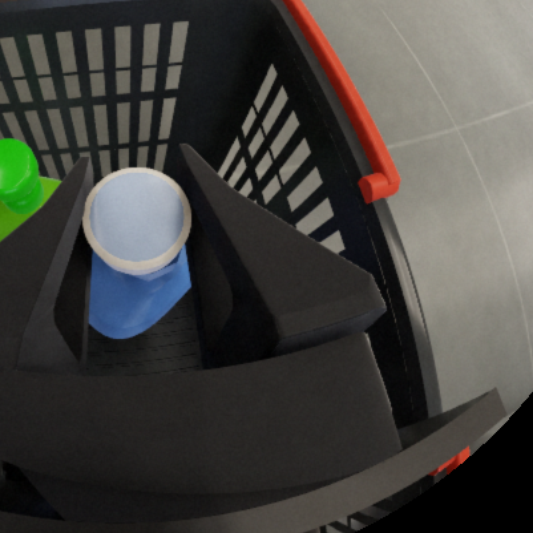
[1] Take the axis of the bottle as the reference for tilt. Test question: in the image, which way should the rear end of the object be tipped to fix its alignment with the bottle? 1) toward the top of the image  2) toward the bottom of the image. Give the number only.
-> 1

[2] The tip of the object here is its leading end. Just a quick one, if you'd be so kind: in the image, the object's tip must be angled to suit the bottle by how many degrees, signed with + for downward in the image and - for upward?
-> +5°

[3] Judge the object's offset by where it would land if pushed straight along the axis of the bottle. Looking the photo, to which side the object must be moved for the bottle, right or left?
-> Right

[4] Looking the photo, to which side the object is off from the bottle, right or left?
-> Left

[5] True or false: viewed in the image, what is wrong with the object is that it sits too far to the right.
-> False

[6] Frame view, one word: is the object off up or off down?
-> up

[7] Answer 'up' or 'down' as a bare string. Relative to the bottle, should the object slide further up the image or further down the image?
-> down
